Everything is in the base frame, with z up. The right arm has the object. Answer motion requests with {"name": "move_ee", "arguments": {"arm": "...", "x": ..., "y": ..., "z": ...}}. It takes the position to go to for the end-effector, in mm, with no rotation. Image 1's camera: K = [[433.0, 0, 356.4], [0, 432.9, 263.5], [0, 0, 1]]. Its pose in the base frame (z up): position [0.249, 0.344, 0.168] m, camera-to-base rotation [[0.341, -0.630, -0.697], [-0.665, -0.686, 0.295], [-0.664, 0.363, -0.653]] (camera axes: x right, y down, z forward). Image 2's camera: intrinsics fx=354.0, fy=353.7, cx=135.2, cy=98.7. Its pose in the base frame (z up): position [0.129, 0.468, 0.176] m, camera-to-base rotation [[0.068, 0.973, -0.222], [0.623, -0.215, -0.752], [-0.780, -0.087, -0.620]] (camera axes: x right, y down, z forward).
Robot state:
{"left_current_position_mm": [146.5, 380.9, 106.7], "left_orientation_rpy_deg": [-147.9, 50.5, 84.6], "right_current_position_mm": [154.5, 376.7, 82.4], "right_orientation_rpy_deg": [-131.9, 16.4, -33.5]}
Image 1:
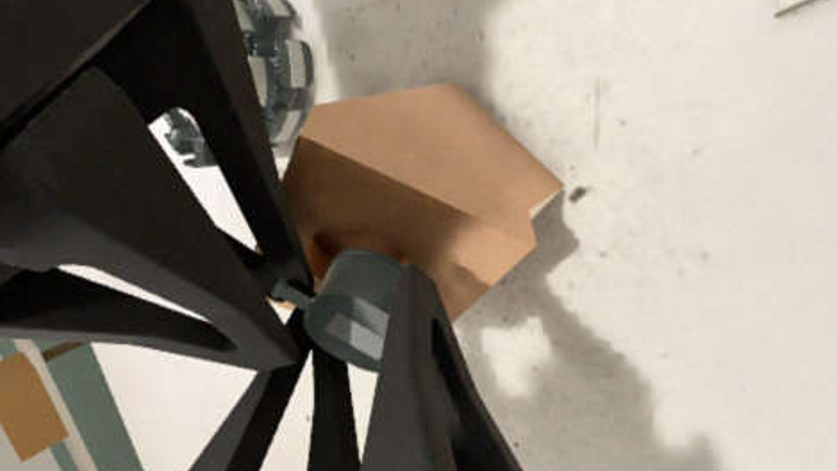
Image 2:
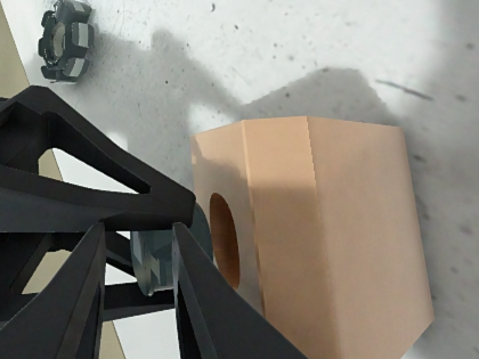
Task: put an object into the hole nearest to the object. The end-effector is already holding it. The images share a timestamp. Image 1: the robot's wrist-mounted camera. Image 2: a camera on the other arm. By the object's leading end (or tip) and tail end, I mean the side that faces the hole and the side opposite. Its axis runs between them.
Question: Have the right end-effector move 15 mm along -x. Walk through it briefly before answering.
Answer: Now at [154.5, 376.7, 82.4]
Move by [-15.0, 0.0, 0.0]
x: 154.5 - 15.0 = 139.5
y: 376.7 + 0.0 = 376.7
z: 82.4 + 0.0 = 82.4
So: {"name": "move_ee", "arguments": {"arm": "right", "x": 139.5, "y": 376.7, "z": 82.4}}

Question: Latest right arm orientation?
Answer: [-131.9, 16.4, -33.5]

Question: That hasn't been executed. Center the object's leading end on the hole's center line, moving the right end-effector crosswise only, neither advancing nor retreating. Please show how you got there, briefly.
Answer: Now at [154.5, 376.7, 82.4]
Move by [-1.2, 6.4, 4.8]
x: 154.5 - 1.2 = 153.3
y: 376.7 + 6.4 = 383.1
z: 82.4 + 4.8 = 87.2
So: {"name": "move_ee", "arguments": {"arm": "right", "x": 153.3, "y": 383.1, "z": 87.2}}
